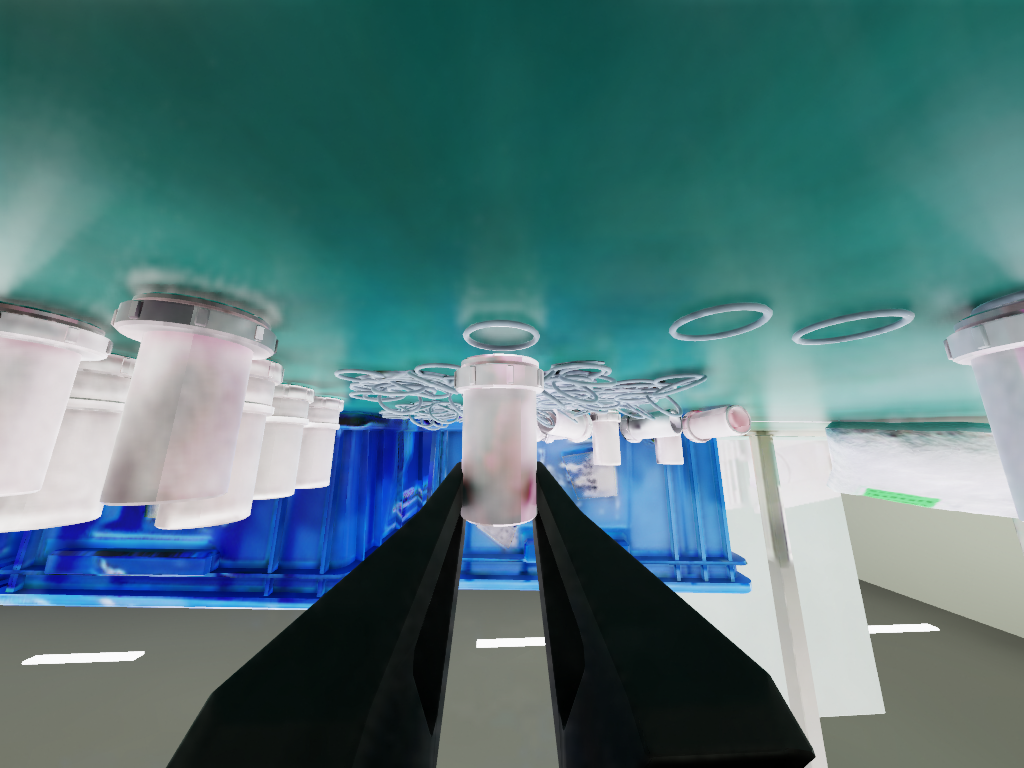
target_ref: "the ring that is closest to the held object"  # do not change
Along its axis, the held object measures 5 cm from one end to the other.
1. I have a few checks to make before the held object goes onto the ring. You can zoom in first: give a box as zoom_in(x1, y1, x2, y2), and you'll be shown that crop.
zoom_in(360, 270, 630, 540)
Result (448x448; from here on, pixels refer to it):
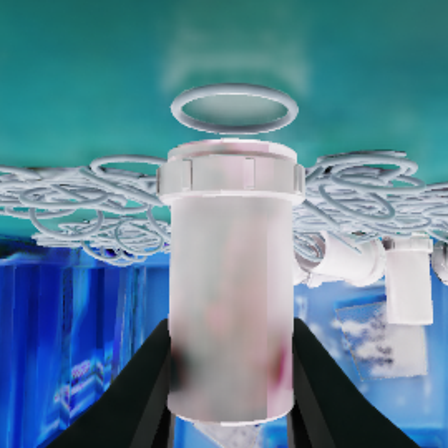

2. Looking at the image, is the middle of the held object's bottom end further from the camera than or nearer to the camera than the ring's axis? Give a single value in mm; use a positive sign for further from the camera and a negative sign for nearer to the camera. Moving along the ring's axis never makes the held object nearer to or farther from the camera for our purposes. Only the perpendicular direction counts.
9.9

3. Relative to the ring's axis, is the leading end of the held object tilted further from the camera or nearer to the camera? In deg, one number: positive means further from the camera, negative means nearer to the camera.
-4

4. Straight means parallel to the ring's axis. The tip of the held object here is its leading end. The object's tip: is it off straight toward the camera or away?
Toward, by 4°.

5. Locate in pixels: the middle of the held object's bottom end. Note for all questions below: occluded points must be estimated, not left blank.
(232, 152)

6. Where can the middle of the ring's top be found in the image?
(234, 115)

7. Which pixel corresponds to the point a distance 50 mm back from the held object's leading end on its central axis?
(230, 403)

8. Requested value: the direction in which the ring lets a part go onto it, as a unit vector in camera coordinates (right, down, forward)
[0.00, -0.98, 0.20]

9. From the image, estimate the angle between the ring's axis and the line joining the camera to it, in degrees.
70°

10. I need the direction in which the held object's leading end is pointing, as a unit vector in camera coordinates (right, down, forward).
[0.00, -0.99, 0.13]

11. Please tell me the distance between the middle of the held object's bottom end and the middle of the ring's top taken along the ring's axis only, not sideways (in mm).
4.6 mm

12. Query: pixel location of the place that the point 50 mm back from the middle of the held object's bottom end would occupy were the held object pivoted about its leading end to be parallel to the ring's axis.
(229, 408)

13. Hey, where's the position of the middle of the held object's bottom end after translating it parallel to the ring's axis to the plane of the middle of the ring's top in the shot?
(232, 131)
